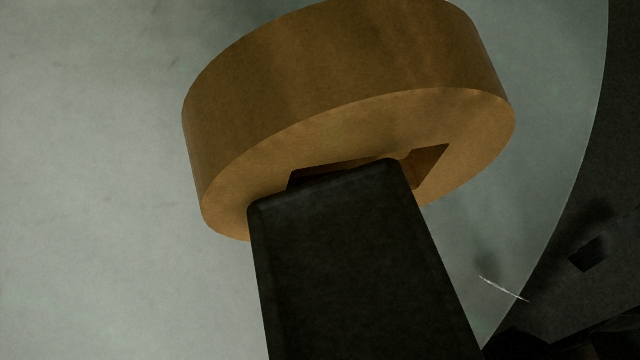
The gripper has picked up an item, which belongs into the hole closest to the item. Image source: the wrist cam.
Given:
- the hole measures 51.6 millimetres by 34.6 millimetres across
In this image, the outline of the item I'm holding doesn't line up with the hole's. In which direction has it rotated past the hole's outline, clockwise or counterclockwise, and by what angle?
Counterclockwise, 19°.
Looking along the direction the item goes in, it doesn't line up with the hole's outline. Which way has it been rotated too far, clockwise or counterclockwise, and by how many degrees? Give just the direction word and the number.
counterclockwise 19
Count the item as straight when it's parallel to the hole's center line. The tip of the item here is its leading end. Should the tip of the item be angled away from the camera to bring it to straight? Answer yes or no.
no
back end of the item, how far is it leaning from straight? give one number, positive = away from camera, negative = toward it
-24°
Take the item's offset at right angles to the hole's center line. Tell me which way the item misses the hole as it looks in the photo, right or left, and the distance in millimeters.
Left, 11.9 millimeters
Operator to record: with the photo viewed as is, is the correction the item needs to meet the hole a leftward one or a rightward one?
Rightward
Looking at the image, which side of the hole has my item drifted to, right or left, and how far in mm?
Left, 11.9 mm
